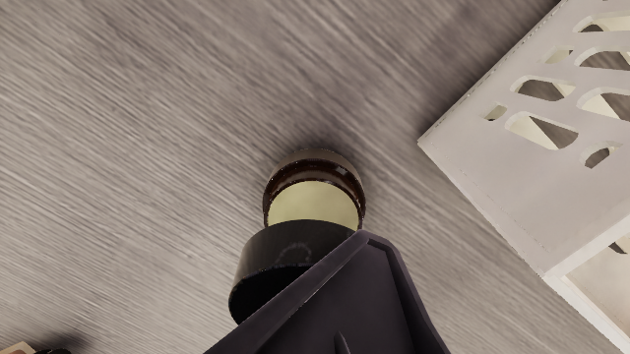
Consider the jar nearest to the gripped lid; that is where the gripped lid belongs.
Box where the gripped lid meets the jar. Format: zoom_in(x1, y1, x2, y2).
zoom_in(190, 114, 430, 354)
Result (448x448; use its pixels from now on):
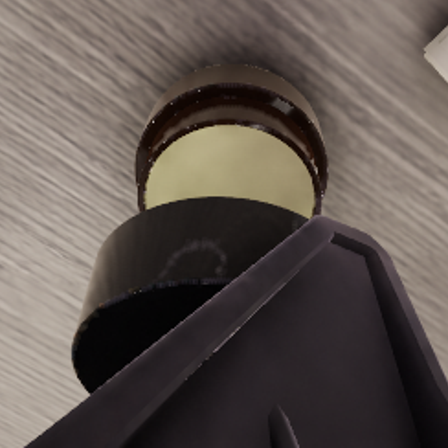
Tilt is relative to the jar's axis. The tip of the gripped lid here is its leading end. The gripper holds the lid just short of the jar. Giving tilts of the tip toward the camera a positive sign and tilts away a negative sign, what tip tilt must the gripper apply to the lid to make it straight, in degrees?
-15.2°
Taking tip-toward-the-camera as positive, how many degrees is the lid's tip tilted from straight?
15.2 degrees
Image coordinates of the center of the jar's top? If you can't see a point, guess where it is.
[229, 204]
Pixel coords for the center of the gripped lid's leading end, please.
[224, 288]
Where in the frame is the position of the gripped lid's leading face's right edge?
[354, 296]
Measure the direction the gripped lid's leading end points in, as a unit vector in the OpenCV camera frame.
[0.04, -0.61, 0.79]
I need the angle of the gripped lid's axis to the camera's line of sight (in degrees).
53.6°
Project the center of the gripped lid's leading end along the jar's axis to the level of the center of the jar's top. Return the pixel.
[229, 204]
